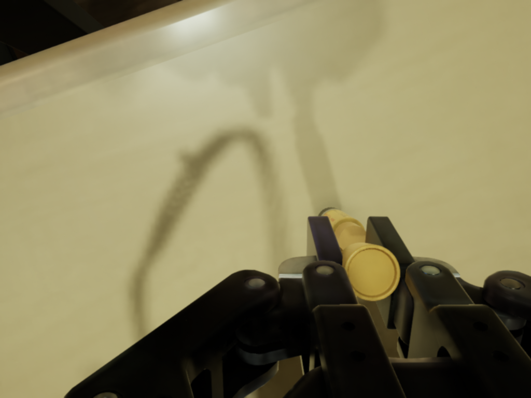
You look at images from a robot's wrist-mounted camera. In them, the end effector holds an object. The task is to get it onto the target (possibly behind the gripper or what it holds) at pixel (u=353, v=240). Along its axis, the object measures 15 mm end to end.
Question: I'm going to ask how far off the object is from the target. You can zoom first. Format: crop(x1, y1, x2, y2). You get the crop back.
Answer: crop(310, 180, 420, 290)
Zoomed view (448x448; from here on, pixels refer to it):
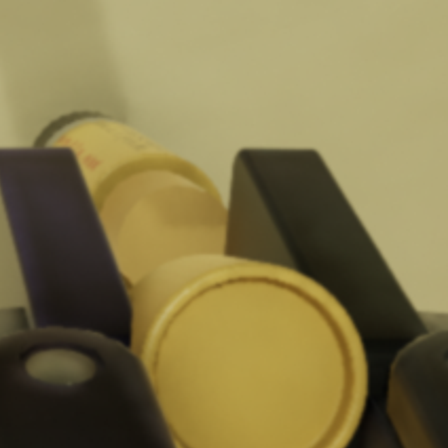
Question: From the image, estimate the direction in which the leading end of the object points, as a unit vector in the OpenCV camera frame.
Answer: [-0.01, 0.05, 1.00]
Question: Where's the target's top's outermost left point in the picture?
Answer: (117, 245)
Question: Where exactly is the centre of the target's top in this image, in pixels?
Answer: (178, 245)
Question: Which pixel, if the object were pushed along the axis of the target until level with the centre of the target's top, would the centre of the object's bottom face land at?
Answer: (118, 264)
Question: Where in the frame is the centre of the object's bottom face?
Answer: (207, 356)
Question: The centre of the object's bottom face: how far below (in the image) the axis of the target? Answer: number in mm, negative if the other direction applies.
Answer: 1.8
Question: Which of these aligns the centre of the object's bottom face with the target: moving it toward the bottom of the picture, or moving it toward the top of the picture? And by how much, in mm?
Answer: 1.8 mm up
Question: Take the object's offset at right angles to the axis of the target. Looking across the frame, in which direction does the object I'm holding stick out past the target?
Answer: To the left.
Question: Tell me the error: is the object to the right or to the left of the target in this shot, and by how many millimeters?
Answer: To the left, 5.7 millimeters
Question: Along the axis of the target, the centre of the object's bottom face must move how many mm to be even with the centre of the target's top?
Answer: Unclear from nearly end-on: about 30 to 50 mm. A side view would help.
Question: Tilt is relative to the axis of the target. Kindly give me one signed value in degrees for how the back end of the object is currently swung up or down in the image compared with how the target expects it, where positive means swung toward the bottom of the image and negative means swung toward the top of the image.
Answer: -7°
